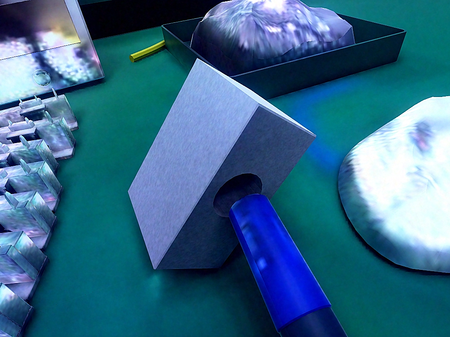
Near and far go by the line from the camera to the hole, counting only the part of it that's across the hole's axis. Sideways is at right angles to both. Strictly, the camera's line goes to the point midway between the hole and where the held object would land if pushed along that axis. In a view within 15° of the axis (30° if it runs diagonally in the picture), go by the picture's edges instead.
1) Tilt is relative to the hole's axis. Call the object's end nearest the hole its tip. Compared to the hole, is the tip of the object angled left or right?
Right.

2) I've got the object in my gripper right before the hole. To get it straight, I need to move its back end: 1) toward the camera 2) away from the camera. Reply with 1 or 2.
1

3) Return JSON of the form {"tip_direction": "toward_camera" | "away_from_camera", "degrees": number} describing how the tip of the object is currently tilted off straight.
{"tip_direction": "toward_camera", "degrees": 4}
